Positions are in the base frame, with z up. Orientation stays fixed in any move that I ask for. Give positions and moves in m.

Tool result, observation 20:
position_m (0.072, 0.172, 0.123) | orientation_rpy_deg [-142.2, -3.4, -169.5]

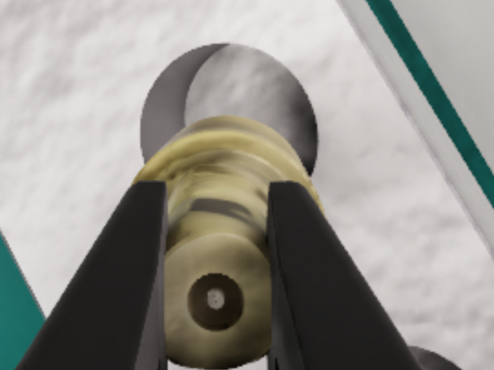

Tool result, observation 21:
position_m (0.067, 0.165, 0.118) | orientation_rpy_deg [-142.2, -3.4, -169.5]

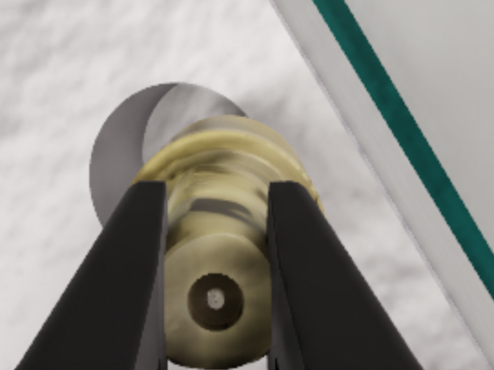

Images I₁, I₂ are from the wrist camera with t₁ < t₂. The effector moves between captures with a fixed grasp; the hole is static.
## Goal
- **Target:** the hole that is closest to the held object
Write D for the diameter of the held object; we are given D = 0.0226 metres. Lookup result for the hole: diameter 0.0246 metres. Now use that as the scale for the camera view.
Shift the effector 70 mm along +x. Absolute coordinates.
(0.137, 0.165, 0.118)

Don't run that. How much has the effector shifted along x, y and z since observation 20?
(-0.005, -0.007, -0.005)

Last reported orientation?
[-142.2, -3.4, -169.5]
